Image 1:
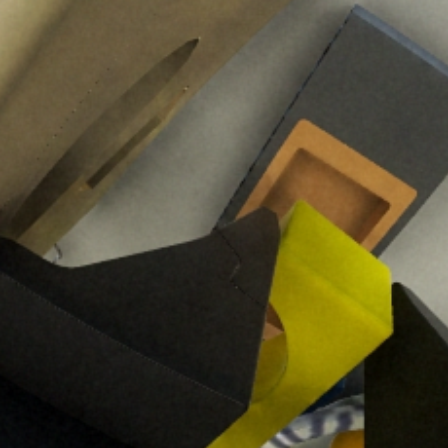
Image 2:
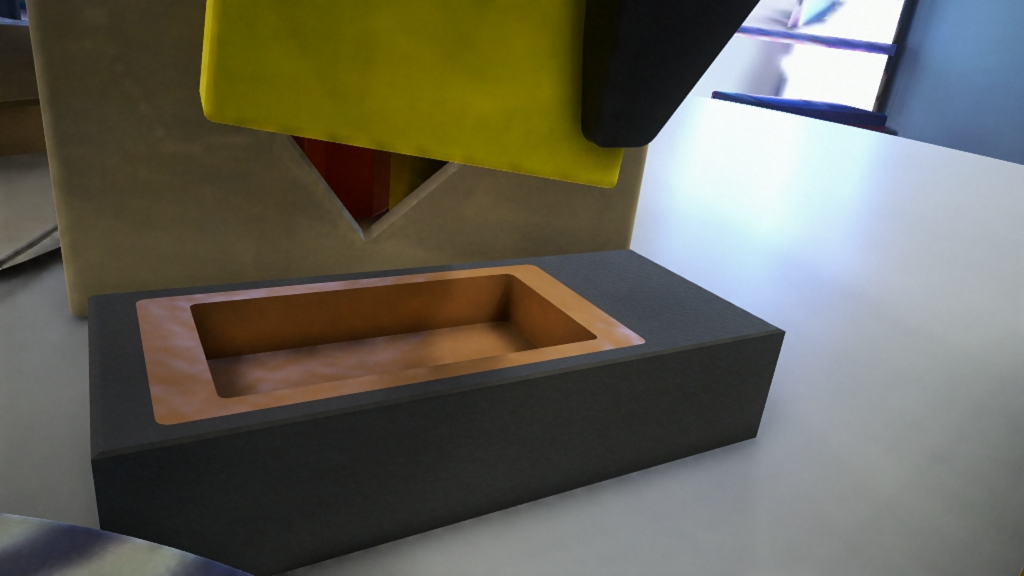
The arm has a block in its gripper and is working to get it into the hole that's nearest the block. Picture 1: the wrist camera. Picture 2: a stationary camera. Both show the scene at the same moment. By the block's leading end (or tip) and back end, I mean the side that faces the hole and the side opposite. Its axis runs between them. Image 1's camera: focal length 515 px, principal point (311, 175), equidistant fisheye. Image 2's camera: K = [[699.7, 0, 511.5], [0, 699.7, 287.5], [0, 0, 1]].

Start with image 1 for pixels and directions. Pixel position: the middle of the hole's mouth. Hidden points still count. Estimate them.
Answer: (291, 250)

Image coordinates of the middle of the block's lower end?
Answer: (273, 311)

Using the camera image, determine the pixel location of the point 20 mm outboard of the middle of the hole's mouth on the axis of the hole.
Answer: (279, 287)

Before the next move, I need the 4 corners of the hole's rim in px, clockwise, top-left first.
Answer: (299, 145), (392, 204), (285, 333), (205, 287)

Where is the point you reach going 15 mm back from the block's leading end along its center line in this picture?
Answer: (263, 343)

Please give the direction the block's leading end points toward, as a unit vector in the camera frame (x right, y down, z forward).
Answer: [0.09, -0.28, 0.96]

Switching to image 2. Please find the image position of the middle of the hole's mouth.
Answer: (399, 321)

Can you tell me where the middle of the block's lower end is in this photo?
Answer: (409, 144)

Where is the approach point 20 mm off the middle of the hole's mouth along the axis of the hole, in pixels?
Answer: (404, 210)

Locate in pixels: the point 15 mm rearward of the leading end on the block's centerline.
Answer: (426, 45)

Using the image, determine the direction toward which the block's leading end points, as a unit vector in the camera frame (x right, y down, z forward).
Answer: [-0.21, 0.94, 0.26]

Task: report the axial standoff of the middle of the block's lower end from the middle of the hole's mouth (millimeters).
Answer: 30.9 mm

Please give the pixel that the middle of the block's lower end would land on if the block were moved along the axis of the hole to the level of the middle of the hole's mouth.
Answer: (399, 322)

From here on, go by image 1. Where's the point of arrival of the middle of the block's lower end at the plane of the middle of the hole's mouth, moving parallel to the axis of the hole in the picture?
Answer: (292, 250)

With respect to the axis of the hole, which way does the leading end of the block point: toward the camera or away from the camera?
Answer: away

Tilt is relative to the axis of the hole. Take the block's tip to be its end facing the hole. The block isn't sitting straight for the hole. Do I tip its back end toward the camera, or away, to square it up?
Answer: Away

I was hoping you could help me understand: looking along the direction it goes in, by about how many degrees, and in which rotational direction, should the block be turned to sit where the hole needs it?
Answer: 6° counterclockwise

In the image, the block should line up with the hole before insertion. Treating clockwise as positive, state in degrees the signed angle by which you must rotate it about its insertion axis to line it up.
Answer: -6°

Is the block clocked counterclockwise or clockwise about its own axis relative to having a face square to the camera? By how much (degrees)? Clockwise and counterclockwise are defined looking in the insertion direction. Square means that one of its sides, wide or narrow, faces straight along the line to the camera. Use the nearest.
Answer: clockwise, 23°
